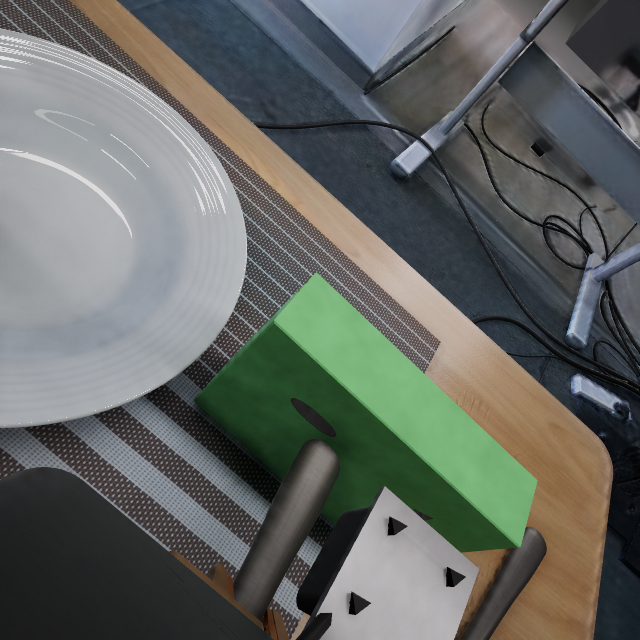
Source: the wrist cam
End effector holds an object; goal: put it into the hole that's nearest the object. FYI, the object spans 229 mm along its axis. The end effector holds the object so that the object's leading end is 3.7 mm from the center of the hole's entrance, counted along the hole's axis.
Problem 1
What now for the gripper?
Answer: Swing the object's back end 2° to the left and 10° away from the viewer, pivoting on its leading end. Shift the object 11.7 mm to the left and 6.4 mm toward the viewer. Then push it straight in.

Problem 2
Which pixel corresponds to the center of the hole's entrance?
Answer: [313, 417]

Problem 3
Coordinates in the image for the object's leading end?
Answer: [328, 446]

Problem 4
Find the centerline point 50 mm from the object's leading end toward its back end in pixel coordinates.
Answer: [274, 547]

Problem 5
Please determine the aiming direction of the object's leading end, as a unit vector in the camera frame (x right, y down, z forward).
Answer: [0.39, -0.51, 0.77]

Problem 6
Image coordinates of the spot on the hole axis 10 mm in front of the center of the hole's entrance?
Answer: [301, 435]

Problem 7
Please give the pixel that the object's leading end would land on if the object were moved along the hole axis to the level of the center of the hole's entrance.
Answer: [332, 439]
